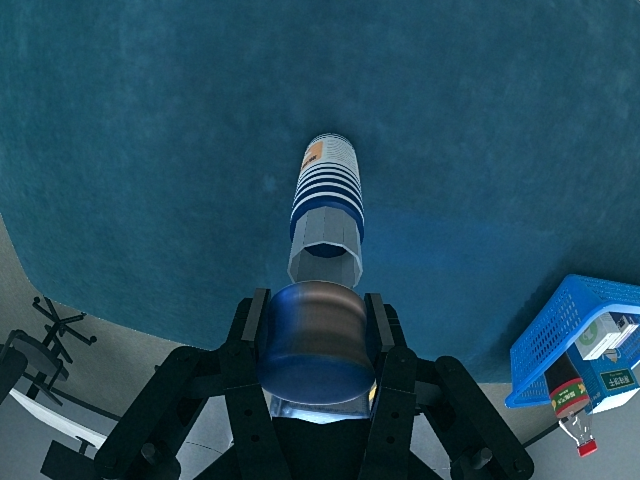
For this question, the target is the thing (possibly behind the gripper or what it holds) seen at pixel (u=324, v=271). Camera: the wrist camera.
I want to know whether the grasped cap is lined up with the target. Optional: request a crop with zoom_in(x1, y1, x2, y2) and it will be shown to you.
zoom_in(230, 220, 440, 430)
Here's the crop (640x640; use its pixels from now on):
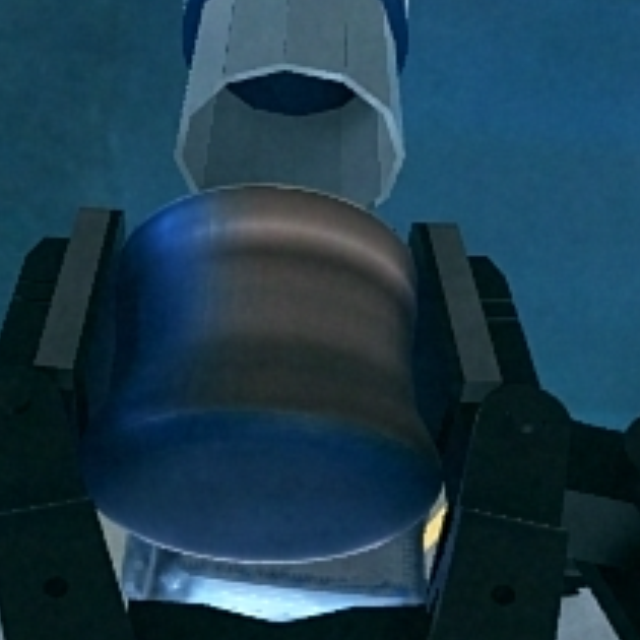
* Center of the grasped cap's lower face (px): (266, 284)
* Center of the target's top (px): (289, 157)
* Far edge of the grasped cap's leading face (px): (262, 363)
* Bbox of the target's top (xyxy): [174, 63, 404, 237]
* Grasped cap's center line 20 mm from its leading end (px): (261, 394)
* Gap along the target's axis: 27.7 mm
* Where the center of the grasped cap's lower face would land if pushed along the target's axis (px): (274, 167)
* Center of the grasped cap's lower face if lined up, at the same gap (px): (282, 274)

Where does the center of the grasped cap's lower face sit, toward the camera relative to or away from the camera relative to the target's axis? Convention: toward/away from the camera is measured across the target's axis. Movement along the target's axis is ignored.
Away

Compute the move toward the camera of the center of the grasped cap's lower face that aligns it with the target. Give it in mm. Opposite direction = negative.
2.6

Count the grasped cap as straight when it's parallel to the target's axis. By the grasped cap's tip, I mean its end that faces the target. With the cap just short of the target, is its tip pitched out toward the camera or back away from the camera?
Out toward the camera

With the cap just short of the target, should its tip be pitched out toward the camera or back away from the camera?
Back away from the camera
